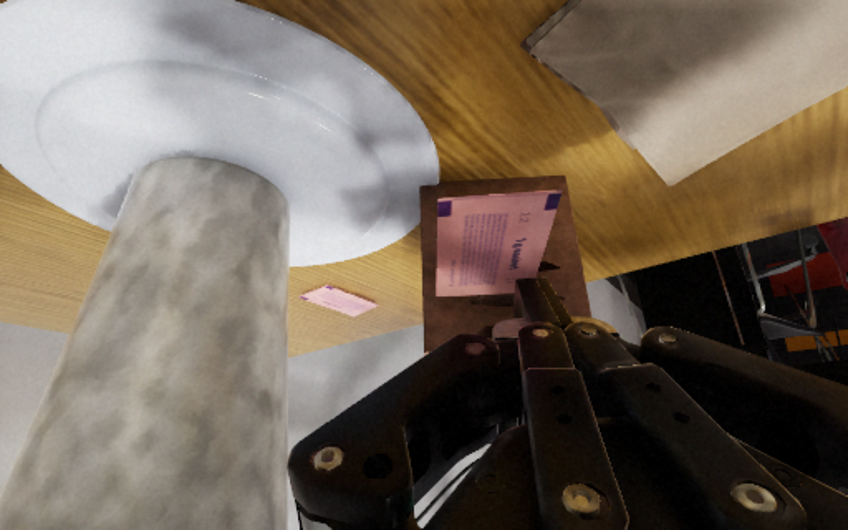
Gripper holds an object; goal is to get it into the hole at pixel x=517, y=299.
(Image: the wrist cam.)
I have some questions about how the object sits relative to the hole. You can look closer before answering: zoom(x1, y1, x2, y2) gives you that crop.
zoom(290, 110, 610, 430)
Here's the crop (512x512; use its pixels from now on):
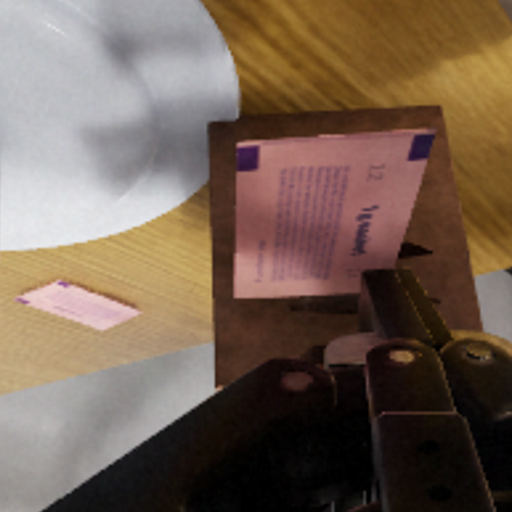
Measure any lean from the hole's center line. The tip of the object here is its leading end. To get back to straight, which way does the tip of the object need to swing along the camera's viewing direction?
Away from the camera
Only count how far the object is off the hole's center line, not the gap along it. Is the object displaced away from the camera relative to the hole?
No
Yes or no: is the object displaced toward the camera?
Yes
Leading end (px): x=310, y=295
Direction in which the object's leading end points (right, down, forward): [0.04, 0.48, 0.87]
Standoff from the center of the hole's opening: 18.9 mm
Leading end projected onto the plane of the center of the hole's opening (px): x=305, y=321
